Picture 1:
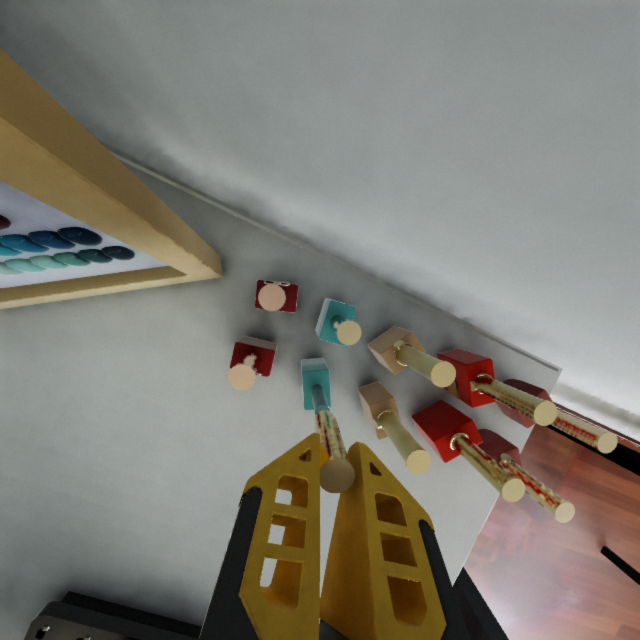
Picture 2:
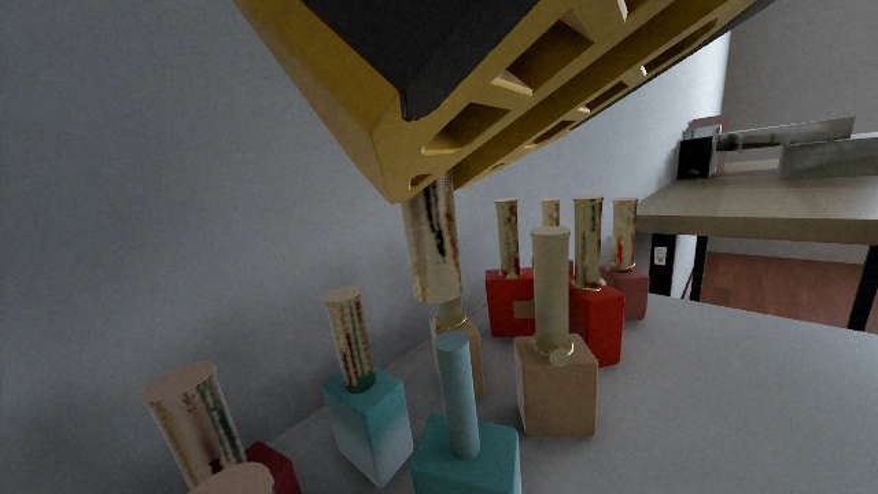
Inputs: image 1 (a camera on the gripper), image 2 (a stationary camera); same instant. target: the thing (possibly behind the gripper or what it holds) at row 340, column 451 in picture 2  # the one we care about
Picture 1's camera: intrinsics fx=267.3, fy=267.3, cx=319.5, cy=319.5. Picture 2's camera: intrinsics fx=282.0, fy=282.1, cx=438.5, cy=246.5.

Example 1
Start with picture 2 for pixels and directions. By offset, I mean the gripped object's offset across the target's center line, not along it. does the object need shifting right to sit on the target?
yes
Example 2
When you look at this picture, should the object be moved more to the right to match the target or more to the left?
right
